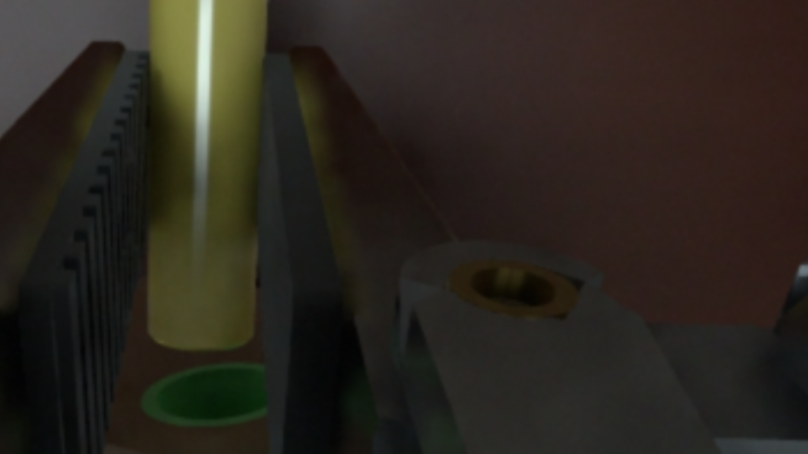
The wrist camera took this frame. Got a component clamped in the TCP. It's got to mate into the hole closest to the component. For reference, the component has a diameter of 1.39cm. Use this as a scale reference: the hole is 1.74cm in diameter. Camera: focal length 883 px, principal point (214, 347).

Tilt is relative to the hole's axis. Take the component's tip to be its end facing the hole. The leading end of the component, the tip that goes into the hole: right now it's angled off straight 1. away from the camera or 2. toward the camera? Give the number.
2
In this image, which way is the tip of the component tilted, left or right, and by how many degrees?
Left, 7.7 degrees
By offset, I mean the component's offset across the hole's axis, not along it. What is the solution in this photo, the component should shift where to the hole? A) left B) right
B
